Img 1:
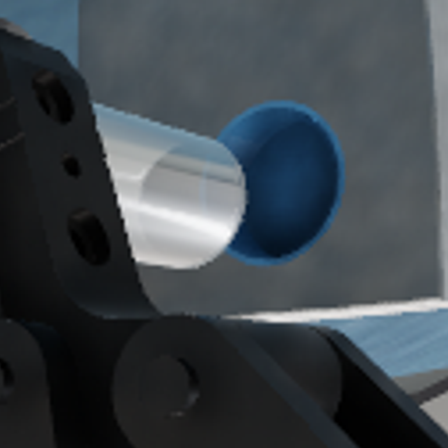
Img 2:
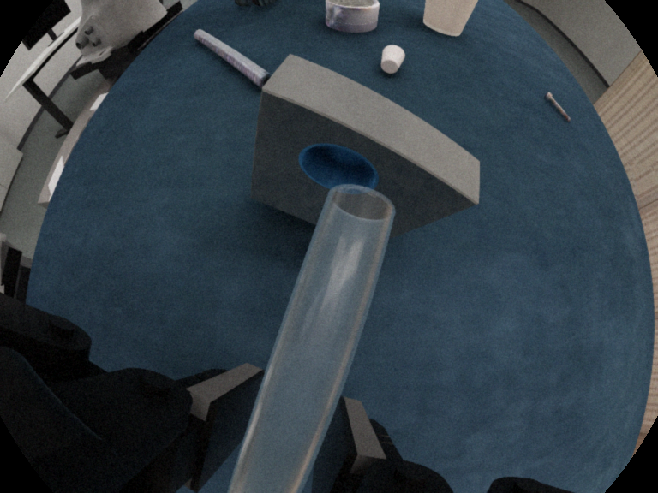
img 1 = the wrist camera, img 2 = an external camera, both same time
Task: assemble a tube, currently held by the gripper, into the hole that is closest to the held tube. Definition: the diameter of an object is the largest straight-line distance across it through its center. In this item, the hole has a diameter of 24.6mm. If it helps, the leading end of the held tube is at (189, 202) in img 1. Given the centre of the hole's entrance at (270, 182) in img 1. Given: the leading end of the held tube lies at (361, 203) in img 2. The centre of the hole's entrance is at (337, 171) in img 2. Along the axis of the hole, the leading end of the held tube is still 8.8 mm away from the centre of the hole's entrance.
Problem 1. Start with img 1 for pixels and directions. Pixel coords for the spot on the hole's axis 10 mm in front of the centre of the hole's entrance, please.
(238, 174)
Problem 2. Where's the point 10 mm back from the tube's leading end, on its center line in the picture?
(154, 194)
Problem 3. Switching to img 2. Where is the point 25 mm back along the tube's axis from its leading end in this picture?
(336, 282)
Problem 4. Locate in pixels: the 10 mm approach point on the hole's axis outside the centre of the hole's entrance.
(328, 197)
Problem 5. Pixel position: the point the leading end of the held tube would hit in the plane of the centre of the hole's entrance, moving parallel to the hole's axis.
(368, 180)
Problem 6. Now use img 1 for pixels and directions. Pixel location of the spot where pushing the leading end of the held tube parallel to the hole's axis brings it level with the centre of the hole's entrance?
(218, 208)
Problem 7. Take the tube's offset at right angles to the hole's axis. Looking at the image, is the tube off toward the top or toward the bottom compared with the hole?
It's off toward the bottom of the image.
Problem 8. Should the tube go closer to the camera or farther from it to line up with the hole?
Closer
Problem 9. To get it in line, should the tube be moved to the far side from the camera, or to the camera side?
To the camera side, 8.3 mm.
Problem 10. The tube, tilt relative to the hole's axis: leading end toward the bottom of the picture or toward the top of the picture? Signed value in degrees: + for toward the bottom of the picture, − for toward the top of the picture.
-0.1
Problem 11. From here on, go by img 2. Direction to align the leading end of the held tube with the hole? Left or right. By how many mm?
10.2 mm left
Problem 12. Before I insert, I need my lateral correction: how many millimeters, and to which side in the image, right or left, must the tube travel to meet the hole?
10.2 mm, left
